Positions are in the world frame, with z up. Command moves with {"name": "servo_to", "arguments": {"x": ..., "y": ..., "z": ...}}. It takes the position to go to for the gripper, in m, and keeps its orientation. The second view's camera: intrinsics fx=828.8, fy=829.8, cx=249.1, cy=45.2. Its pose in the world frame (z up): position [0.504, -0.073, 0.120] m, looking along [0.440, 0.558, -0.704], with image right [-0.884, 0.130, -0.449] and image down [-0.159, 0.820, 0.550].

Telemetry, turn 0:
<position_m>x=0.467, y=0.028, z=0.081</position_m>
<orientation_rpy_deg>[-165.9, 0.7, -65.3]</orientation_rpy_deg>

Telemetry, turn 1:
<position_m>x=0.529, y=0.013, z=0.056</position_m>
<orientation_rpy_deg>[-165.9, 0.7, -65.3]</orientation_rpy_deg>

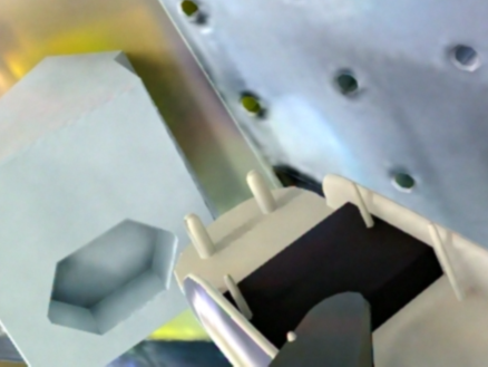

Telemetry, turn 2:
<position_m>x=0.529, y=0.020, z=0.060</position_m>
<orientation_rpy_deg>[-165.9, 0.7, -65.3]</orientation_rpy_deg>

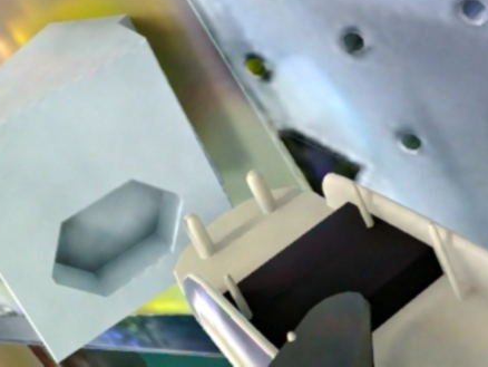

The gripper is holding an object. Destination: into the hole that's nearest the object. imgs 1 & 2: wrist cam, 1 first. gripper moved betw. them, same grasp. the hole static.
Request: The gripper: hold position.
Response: {"name": "servo_to", "arguments": {"x": 0.529, "y": 0.020, "z": 0.060}}
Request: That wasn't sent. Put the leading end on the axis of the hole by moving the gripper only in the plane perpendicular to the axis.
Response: {"name": "servo_to", "arguments": {"x": 0.538, "y": 0.023, "z": 0.074}}
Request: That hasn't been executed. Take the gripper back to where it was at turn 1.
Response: {"name": "servo_to", "arguments": {"x": 0.529, "y": 0.013, "z": 0.056}}
